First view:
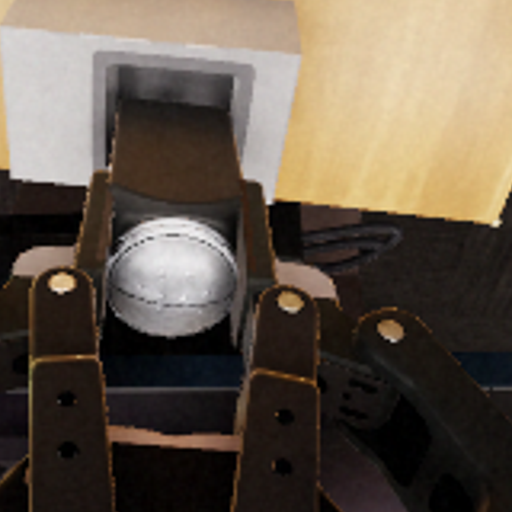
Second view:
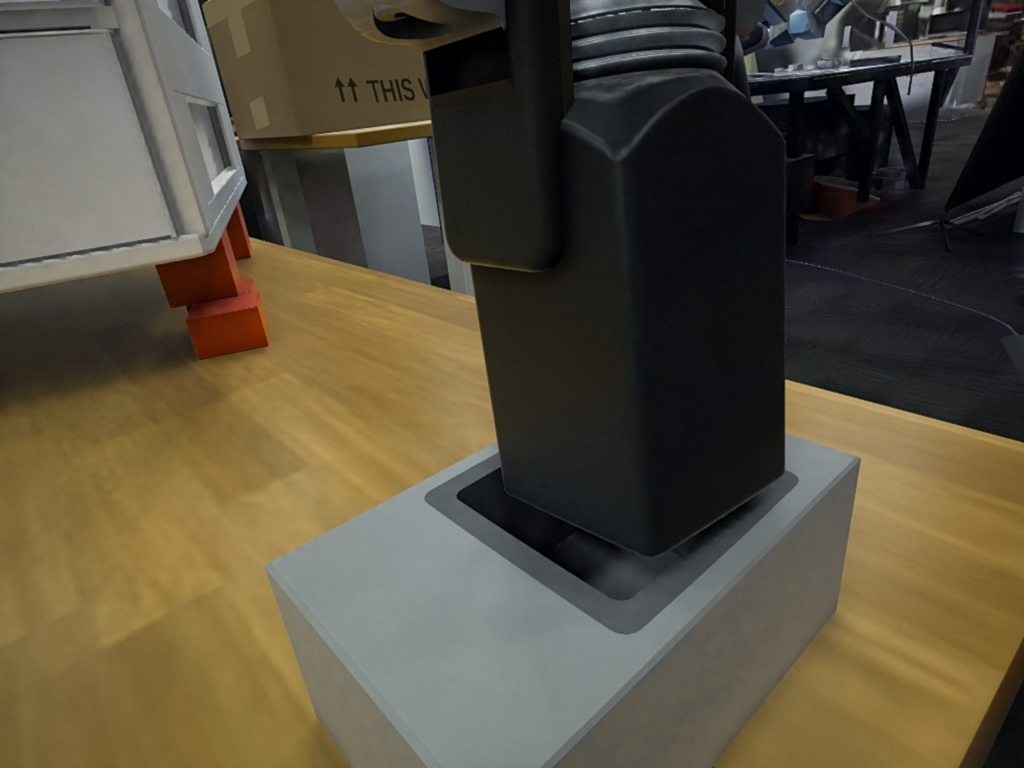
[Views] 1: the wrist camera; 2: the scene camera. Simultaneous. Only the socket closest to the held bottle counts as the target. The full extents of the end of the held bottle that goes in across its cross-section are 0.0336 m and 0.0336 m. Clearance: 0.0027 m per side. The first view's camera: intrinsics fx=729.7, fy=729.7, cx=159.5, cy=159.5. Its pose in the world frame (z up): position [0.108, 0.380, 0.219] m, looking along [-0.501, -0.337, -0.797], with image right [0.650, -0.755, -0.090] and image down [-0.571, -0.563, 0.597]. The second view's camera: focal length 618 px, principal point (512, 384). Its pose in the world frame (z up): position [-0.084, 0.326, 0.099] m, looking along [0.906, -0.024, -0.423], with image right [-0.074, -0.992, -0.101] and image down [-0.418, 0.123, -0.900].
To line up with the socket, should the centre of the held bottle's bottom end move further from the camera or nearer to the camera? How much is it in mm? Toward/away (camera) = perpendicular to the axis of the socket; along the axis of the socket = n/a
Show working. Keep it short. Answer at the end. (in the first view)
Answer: The first view: leading end at (168, 150), socket at (168, 125)
The second view: leading end at (640, 484), socket at (605, 487)
Let g be the gap along the axis, d the offset away from the first view's camera, and s the offset to the right in the first view
s ≈ 0.9 mm
In the first view it looks 7.6 mm out along the axis: 0.56 g + 0.83 d = 7.6
In the second view it looks 0.4 mm out along the axis: 0.82 g - 0.41 d + 0.41 s = 0.4
Solving: g = 3.5 mm, d = 6.8 mm
So: Nearer, 6.8 mm

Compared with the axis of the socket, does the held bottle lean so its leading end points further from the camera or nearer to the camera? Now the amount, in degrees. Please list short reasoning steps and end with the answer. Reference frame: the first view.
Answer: If it were straight, the held bottle would be seen about 36° from end-on
It's seen about 28° from end-on
Its tail end leans 36 - 28 = 8° nearer to the camera, so its leading end points further from the camera
So: Further, 8°

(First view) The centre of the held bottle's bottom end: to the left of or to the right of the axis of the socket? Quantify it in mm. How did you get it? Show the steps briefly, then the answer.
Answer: Leading end at (168, 150), socket at (168, 125)
Gap along the axis ≈ 3.5 mm
Pushed straight in, it lands at (169, 143)
Its miss has a component of 3.0 px to the right
Scale that way ≈ 3.27 px/mm
Offset = 3.0 / 3.27 = 0.9 mm
So: Right, 0.9 mm

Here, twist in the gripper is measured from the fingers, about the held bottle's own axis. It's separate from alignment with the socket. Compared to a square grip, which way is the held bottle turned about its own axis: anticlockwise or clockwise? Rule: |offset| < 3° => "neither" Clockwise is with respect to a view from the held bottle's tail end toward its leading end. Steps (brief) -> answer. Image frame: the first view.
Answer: Across its leading end, its midline runs from (113, 144) to (222, 155)
Square in the fingers, that would run from (113, 146) to (222, 154)
So it's rolled about 2° clockwise
So: neither

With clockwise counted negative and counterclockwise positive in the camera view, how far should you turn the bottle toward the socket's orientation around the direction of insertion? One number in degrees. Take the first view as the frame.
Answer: +3°

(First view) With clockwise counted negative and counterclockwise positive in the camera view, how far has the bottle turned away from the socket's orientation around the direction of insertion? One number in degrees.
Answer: -3°

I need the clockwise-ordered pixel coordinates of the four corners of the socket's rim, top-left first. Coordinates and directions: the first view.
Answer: (105, 62), (240, 75), (225, 181), (104, 169)

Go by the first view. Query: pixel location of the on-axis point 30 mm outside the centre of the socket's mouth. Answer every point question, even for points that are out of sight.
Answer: (159, 187)

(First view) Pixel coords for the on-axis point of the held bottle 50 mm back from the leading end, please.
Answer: (170, 247)

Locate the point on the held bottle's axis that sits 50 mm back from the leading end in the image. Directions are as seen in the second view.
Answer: (614, 162)

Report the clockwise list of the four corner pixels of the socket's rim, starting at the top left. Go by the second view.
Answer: (449, 495), (595, 412), (770, 479), (622, 607)

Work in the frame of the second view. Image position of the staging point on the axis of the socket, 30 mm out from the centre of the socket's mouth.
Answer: (598, 324)

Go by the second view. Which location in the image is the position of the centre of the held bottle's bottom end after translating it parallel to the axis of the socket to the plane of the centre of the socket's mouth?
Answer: (640, 501)

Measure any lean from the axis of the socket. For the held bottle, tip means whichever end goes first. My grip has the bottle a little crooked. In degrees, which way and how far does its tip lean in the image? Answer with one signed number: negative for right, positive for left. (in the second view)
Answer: -3°

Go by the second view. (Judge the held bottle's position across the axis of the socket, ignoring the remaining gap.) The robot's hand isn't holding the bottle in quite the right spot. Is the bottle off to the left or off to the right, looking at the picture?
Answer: It's off to the right.

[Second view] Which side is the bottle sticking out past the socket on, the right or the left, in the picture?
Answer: right
